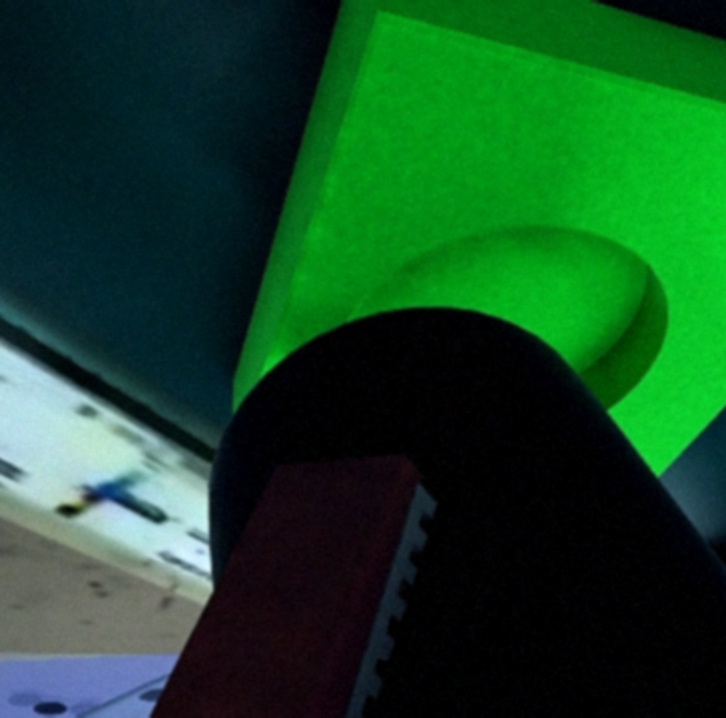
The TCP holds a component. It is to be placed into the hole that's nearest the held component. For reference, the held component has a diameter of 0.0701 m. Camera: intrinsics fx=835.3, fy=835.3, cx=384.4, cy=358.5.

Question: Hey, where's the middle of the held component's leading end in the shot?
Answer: (401, 464)

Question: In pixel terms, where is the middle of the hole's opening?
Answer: (501, 356)

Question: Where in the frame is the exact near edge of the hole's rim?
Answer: (485, 230)

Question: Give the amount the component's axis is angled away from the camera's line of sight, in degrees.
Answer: 42.5 degrees

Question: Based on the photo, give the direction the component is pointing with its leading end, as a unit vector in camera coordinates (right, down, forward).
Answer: [-0.23, -0.53, 0.81]

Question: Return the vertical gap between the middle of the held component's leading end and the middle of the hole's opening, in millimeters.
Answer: 29.8 mm

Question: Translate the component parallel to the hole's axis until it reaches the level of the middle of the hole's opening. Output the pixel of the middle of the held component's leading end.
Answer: (384, 344)

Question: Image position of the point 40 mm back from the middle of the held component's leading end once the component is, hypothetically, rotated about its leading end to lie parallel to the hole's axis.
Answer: (433, 683)

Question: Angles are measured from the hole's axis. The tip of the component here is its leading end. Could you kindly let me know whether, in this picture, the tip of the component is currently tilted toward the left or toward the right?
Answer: The tip is tilted toward the left.

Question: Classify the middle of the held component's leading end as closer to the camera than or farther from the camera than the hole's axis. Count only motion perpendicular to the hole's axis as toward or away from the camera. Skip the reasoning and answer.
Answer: closer

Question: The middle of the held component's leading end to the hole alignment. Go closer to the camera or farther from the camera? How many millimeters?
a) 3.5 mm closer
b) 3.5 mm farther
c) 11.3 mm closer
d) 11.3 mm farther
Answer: d

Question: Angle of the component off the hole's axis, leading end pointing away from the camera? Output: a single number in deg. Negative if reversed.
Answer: 13.1

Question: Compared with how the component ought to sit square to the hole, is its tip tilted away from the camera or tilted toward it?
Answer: Away from the camera

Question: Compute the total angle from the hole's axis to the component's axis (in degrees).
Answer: 16.3 degrees
